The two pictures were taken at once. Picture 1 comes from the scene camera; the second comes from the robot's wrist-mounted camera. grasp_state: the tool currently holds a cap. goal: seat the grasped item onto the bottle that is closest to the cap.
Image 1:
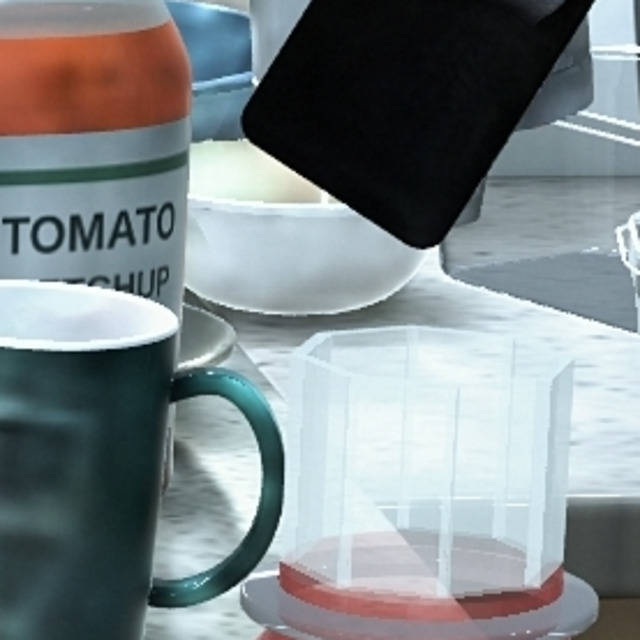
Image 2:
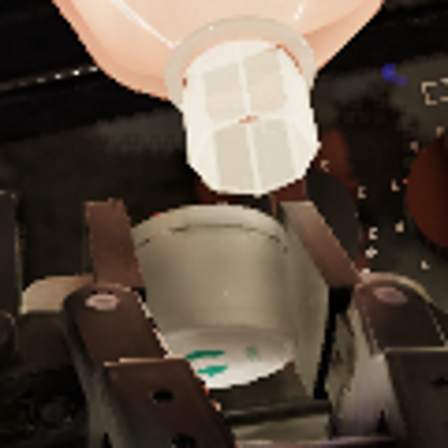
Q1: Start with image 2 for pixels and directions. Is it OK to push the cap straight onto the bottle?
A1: No. Tilt the cap's tail end 6° toward the viewer, pivoting on its leading end. Shift the cap 12.2 mm to the right. Then guide it straight on.
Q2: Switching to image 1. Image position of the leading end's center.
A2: [425, 112]
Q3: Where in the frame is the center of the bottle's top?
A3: [433, 353]
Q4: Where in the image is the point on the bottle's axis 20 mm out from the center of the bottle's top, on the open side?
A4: [441, 138]
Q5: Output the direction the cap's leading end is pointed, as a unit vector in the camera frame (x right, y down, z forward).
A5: [0.06, 0.96, 0.26]
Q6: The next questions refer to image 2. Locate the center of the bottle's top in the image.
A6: [253, 155]
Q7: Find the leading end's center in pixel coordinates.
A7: [202, 246]
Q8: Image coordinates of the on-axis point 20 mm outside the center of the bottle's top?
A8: [266, 237]
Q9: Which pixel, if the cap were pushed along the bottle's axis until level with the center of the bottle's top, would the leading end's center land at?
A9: [193, 163]
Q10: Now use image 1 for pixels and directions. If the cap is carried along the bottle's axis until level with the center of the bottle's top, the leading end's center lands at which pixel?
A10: [416, 324]
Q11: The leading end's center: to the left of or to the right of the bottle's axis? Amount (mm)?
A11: 1.6 mm left
